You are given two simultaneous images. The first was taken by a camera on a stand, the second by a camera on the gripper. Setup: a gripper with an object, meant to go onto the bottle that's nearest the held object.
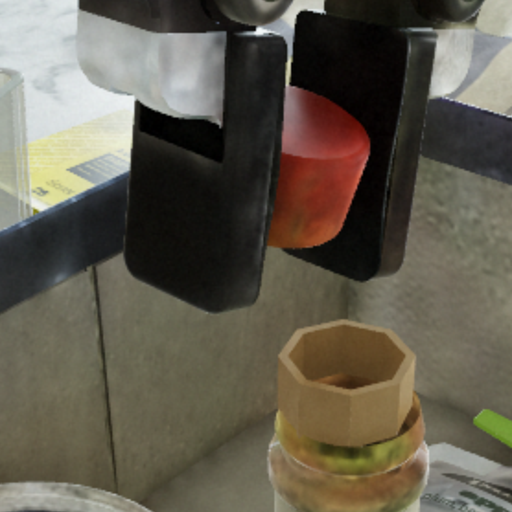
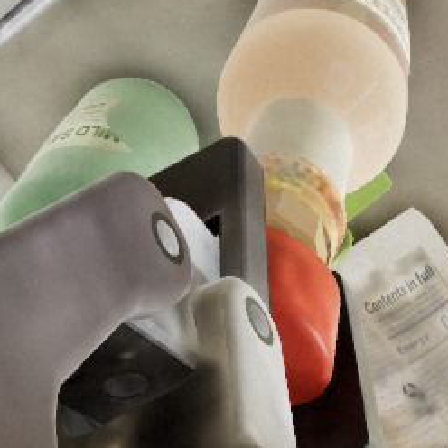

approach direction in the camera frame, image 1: [-0.02, 0.85, 0.53]
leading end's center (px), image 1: [263, 201]
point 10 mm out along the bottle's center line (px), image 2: [255, 293]
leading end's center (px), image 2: [255, 281]
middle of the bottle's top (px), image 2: [263, 264]
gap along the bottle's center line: 26.9 mm
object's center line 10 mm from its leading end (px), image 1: [282, 140]
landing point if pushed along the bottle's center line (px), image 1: [263, 356]
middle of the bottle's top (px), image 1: [346, 356]
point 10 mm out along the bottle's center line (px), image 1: [349, 301]
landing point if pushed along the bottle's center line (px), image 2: [279, 201]

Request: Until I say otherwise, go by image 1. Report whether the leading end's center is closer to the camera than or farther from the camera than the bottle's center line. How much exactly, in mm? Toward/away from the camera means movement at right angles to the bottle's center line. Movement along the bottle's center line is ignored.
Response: 0.5 mm closer
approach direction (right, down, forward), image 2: [0.24, -0.25, 0.94]

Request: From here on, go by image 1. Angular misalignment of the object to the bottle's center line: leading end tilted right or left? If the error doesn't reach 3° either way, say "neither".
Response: left
